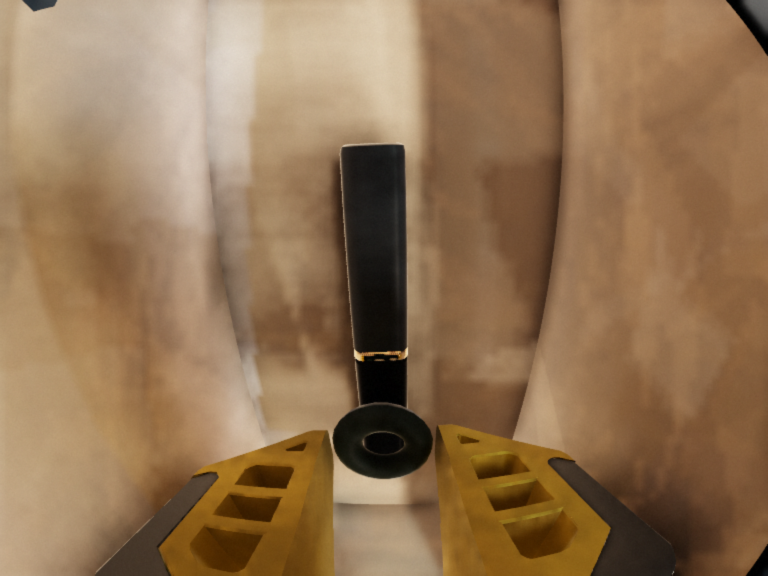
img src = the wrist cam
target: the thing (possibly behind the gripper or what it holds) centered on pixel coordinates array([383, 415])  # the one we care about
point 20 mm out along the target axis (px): (385, 467)
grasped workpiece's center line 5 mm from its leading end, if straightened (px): (383, 449)
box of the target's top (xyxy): [355, 352, 406, 462]
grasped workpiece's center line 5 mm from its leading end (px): (383, 448)
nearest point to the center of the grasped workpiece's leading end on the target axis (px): (384, 443)
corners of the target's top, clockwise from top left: (355, 354), (406, 352), (405, 460), (366, 462)
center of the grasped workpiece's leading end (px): (382, 435)
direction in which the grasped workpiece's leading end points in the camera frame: [-0.02, -0.36, 0.93]
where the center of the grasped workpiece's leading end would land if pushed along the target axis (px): (382, 407)

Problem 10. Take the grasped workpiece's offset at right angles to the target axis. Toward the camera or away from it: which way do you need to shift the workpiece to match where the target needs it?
Away

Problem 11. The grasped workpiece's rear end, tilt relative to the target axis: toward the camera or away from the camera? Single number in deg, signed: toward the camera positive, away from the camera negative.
2
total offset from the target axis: 3 mm
